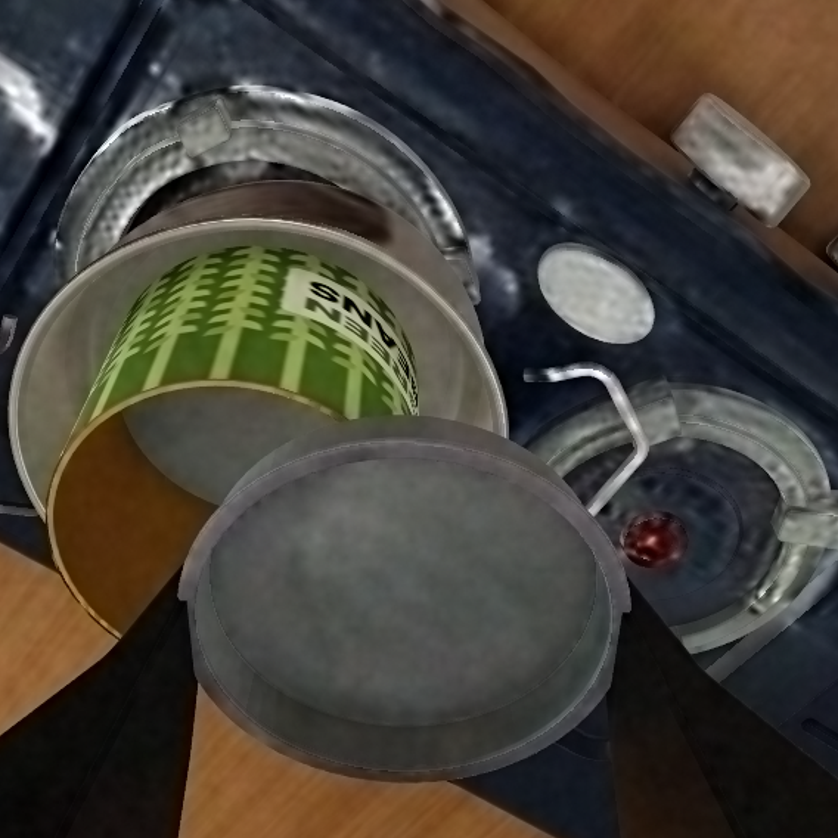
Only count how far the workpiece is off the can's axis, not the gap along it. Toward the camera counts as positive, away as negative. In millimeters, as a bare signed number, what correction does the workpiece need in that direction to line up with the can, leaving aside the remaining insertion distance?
-11.6
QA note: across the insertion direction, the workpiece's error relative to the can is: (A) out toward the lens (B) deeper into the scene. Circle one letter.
A
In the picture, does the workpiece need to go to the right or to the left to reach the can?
It needs to go to the left.
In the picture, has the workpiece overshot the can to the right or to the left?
It has overshot to the right.
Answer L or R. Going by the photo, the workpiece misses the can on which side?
R
